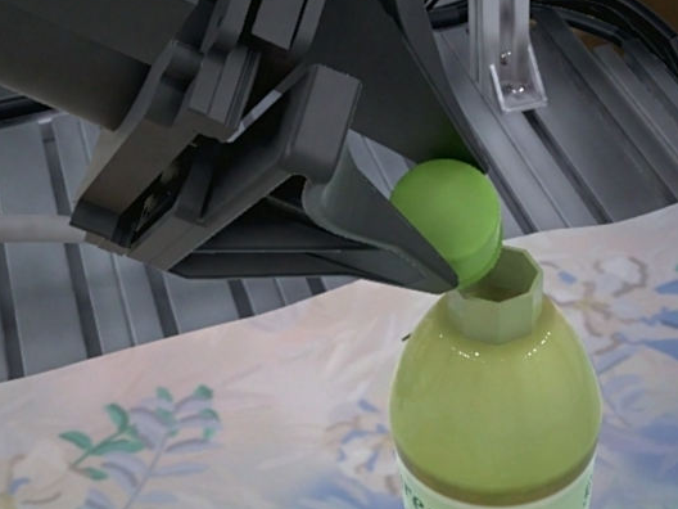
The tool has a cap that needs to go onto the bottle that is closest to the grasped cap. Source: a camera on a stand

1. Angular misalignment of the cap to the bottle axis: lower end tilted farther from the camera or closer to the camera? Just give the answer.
Farther
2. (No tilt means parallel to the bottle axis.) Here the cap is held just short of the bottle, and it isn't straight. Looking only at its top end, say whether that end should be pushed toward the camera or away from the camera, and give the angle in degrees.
Away from the camera, 28°
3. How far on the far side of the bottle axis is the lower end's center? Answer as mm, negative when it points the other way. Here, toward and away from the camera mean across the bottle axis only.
+4.5
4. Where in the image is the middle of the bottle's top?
(495, 273)
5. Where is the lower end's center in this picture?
(443, 235)
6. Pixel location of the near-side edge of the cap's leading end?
(442, 292)
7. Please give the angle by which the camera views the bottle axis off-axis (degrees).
48
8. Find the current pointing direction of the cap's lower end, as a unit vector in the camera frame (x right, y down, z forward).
[0.08, 0.29, 0.95]
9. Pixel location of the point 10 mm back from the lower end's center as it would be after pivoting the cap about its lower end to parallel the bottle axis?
(442, 207)
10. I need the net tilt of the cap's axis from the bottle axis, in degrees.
28
